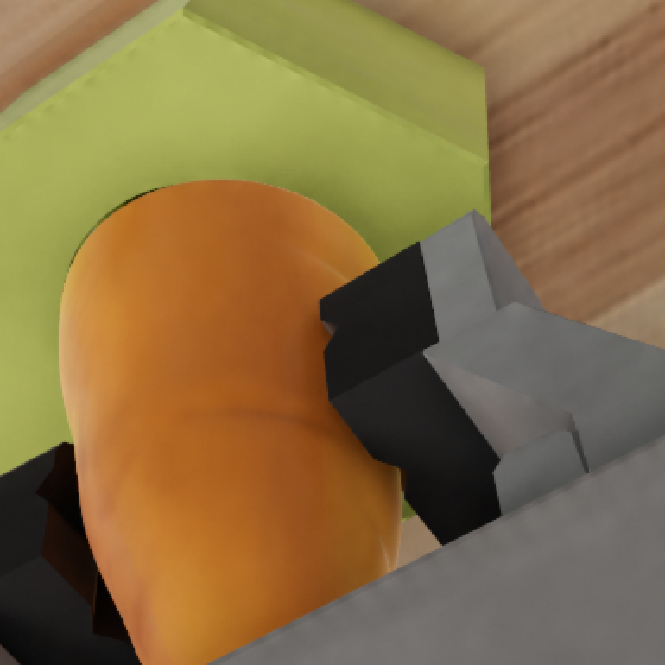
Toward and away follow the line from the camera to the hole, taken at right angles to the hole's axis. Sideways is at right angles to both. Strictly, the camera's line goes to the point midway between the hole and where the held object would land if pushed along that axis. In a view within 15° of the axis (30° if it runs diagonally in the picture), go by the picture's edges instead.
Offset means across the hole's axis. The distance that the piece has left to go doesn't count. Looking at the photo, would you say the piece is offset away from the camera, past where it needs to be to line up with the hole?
No

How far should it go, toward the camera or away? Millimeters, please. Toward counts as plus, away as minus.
-7 mm

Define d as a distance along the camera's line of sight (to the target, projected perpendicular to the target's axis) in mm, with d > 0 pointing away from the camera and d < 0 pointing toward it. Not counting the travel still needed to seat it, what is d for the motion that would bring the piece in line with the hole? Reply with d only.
7

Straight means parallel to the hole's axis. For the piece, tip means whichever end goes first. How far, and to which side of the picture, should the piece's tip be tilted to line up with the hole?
12° to the right

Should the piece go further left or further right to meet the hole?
left

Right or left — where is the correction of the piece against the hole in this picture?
Left

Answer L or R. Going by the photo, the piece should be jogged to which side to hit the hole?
L

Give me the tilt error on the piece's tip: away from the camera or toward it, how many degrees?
Toward the camera, 9°
